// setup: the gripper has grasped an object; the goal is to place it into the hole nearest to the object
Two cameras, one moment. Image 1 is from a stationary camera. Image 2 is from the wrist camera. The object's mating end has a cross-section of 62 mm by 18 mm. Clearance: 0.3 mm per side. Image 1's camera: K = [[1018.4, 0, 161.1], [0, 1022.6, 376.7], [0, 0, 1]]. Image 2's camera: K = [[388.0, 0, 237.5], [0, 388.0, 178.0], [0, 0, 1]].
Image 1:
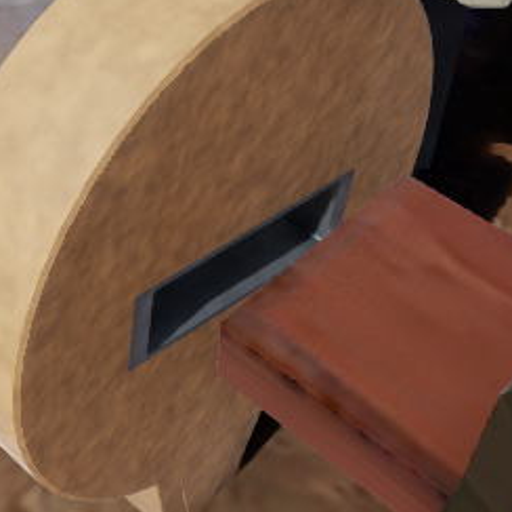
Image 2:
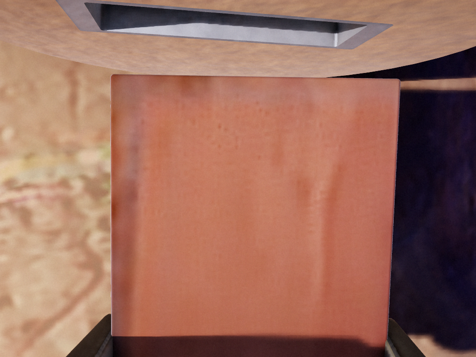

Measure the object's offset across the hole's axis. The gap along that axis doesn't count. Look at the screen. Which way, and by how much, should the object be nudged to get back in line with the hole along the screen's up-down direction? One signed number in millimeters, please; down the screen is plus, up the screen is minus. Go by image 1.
+7 mm

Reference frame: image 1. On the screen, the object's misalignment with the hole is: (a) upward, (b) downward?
(a) upward
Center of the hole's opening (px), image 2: [228, 27]
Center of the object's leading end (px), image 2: [253, 82]
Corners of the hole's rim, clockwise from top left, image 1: [153, 292], [340, 180], [324, 242], [146, 356]

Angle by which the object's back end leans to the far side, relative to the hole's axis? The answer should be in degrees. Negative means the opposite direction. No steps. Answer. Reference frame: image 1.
0.7
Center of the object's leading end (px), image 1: [312, 270]

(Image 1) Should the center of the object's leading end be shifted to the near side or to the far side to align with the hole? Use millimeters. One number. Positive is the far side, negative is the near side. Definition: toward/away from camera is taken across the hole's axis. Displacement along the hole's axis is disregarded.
-1
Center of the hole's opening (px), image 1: [247, 264]
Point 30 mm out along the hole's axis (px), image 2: [226, 152]
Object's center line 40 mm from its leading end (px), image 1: [461, 371]
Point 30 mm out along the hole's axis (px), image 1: [350, 335]
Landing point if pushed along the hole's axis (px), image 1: [266, 240]

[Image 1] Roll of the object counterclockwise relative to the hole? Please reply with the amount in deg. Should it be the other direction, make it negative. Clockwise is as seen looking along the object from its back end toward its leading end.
9.9
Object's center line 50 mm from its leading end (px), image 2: [249, 290]
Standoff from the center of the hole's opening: 14 mm
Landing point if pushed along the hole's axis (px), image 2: [255, 23]

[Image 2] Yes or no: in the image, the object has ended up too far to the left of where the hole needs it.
No

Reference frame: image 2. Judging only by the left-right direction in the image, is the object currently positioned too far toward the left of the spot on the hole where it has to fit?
No
